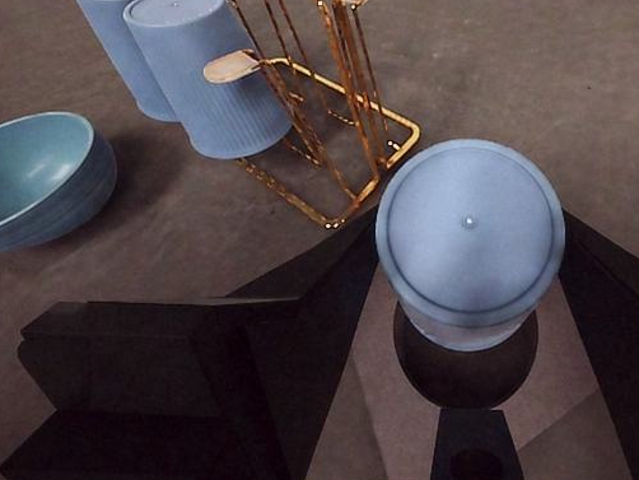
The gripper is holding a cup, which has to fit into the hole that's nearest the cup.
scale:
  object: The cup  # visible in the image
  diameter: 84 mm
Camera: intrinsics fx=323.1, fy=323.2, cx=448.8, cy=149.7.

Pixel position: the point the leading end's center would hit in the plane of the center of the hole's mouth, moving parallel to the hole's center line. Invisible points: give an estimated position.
(465, 276)

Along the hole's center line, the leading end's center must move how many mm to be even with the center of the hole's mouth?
Can't tell exactly from nearly end-on: probably 3 to 25 mm. A look from the side would settle it.

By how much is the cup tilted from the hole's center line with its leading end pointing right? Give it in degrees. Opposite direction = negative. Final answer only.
1

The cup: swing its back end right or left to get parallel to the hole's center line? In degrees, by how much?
Right, 1°

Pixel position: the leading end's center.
(465, 268)

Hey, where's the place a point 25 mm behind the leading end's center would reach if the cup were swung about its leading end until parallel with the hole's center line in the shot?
(466, 253)

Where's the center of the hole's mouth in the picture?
(465, 320)

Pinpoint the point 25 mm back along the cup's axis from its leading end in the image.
(466, 261)

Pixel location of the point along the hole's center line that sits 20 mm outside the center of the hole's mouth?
(465, 313)

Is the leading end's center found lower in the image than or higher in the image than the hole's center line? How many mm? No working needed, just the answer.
Higher, 25.2 mm

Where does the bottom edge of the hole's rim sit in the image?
(467, 413)

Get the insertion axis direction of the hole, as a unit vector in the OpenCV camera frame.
[0.02, 0.61, 0.80]

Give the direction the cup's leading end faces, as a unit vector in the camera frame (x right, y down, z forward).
[0.04, 0.45, 0.89]

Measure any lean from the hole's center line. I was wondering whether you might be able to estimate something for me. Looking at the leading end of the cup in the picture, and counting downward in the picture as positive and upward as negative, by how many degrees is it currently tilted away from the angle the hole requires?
-10°

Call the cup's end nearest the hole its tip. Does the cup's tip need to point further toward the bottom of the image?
Yes

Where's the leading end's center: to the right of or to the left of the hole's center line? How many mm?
Right, 0.9 mm
